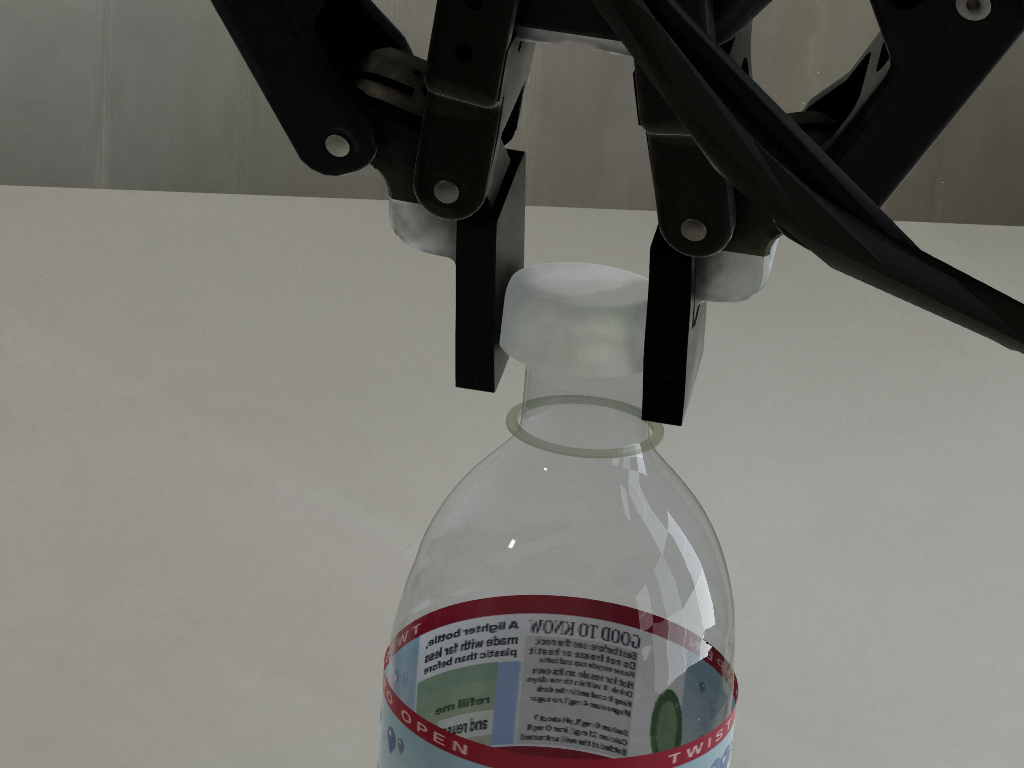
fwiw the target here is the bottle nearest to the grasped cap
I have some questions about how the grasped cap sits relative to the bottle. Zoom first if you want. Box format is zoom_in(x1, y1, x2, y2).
zoom_in(410, 240, 670, 500)
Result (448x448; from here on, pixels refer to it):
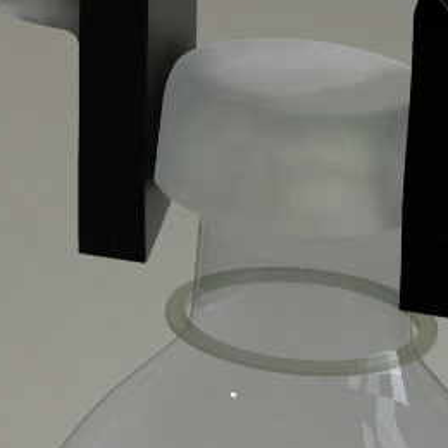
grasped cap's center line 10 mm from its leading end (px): (302, 93)
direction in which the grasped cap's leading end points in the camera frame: [-0.09, 0.93, 0.35]
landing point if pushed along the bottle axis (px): (288, 230)
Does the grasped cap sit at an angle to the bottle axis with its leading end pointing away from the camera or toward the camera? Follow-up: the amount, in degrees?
toward, 0.5°
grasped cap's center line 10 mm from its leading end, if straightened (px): (300, 93)
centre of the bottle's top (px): (309, 224)
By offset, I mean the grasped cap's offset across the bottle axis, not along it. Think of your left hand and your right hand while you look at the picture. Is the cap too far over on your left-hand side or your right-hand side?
It's too far over on the left-hand side.
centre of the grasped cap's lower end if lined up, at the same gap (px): (313, 181)
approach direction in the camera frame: [-0.07, 0.93, 0.36]
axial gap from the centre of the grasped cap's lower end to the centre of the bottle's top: 4.6 mm
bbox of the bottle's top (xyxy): [200, 184, 419, 265]
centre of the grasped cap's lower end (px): (292, 187)
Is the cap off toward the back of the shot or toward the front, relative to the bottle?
Toward the front
